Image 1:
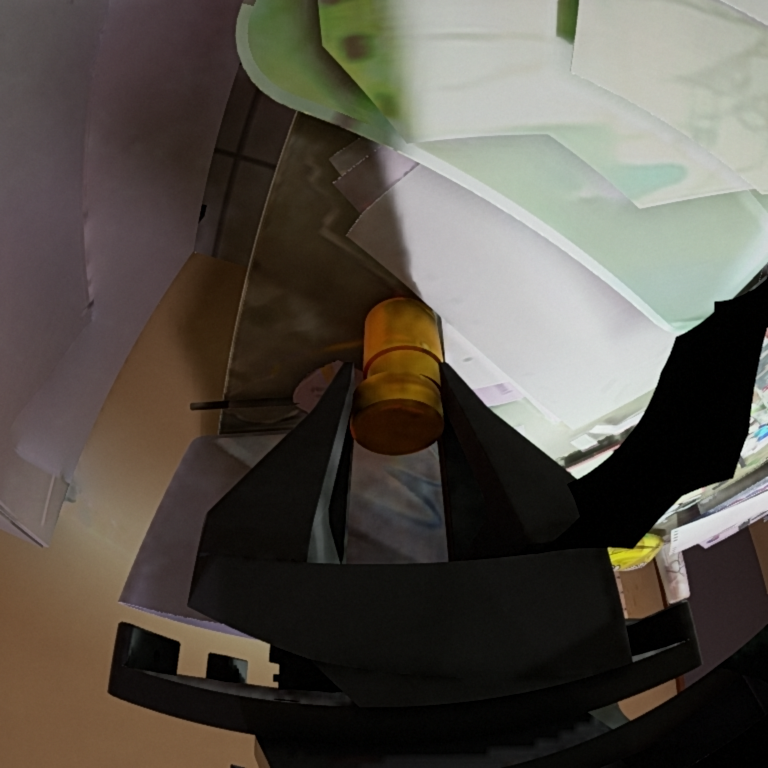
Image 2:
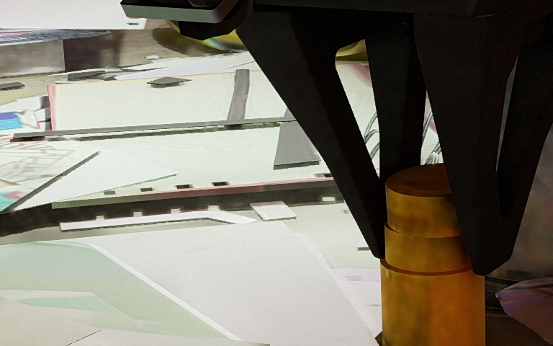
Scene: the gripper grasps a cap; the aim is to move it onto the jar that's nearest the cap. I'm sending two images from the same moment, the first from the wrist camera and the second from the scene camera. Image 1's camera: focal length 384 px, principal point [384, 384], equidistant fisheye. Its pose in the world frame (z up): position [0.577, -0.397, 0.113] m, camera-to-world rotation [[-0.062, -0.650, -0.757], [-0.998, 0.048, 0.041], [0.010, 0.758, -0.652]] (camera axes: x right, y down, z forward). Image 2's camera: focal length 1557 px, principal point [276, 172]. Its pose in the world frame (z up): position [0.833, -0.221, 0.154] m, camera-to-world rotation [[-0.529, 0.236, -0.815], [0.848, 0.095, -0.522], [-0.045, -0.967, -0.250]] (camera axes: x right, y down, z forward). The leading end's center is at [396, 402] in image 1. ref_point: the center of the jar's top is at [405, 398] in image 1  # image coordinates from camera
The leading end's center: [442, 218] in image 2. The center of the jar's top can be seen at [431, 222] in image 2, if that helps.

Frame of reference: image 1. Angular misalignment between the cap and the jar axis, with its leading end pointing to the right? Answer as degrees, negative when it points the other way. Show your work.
Leading end at [396, 402]
10 mm back along its center line: [397, 427]
If it were straight, that would be at [397, 429]
The difference has a component of 0.4 px to the right
At about 3.31 px/mm, that's 0.4 / 3.31 = 0.1 mm
Its rear end leans asin(0.1 / 10) = 1° that way, so its leading end points to the left
Answer: -1
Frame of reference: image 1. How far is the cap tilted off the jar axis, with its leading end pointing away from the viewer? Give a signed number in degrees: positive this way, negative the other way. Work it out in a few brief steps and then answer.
Leading end at [396, 402]
10 mm back along its center line: [397, 427]
If it were straight, that would be at [397, 429]
The difference has a component of 1.2 px toward the viewer
At about 1.85 px/mm, that's 1.2 / 1.85 = 0.6 mm
Its rear end leans asin(0.6 / 10) = 3° that way, so its leading end points away from the viewer
Answer: 3
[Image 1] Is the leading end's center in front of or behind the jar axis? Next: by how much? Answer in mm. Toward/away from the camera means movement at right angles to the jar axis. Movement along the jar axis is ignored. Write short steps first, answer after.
Image 1: leading end at [396, 402], jar at [405, 398]
Image 2: leading end at [442, 218], jar at [431, 222]
Let g be the gap along the axis, d the offset away from image 1's camera, and s the offset to the right in image 1
s ≈ -3.0 mm
In image 1 it looks 1.2 mm out along the axis: 0.78 g + 0.62 d + 0.01 s = 1.2
In image 2 it looks 0.9 mm out along the axis: 0.96 g + 0.25 d + 0.13 s = 0.9
Solving: g = 1.2 mm, d = 0.4 mm
Answer: Behind, 0.4 mm
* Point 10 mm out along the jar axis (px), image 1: [406, 424]
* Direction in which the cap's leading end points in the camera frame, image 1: [-0.02, -0.71, 0.70]
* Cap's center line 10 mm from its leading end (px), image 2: [439, 182]
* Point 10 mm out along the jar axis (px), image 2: [430, 185]
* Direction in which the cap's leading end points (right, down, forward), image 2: [0.09, 0.95, 0.30]
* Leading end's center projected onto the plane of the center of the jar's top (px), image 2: [442, 223]
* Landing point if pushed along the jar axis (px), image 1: [396, 399]
